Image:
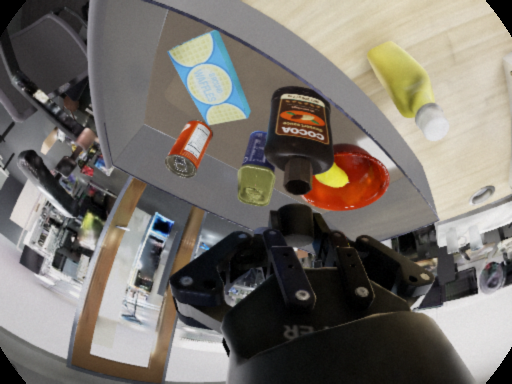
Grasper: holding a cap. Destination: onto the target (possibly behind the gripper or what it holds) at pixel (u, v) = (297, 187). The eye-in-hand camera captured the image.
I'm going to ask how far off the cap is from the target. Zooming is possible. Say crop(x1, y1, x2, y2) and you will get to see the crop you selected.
crop(240, 150, 350, 260)
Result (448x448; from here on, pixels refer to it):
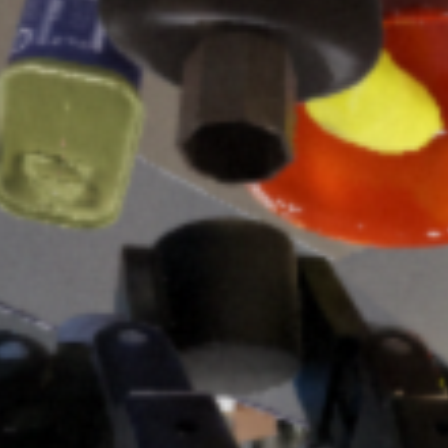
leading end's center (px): (221, 254)
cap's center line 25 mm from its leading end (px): (225, 368)
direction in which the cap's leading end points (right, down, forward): [0.06, -0.82, 0.57]
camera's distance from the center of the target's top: 17.6 cm
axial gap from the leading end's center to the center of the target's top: 19 mm
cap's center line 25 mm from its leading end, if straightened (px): (210, 368)
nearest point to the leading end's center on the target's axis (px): (228, 232)
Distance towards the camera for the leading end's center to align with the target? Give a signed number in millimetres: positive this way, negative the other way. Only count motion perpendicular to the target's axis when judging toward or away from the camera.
9
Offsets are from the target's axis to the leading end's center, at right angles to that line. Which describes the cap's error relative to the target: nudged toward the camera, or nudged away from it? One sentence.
It's nudged away from the camera.
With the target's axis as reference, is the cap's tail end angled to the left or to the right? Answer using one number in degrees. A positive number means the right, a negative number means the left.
7
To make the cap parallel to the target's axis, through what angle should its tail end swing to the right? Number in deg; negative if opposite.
-7
